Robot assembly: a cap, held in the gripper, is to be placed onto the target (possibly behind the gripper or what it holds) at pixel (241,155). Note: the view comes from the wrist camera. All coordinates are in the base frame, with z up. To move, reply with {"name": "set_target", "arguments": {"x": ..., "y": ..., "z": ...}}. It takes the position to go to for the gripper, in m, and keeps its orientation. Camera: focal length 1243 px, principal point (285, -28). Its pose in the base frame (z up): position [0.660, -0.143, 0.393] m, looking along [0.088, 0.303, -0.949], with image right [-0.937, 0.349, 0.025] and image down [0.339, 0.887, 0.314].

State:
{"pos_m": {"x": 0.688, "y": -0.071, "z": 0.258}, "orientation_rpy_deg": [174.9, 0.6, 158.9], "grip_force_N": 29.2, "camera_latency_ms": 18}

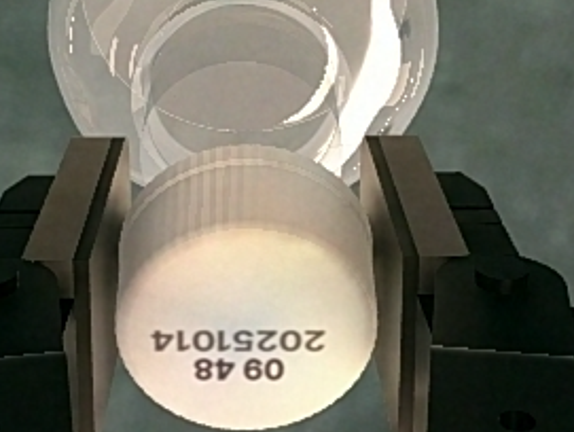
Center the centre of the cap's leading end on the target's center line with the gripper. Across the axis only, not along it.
{"name": "set_target", "arguments": {"x": 0.685, "y": -0.080, "z": 0.258}}
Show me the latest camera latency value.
18 ms
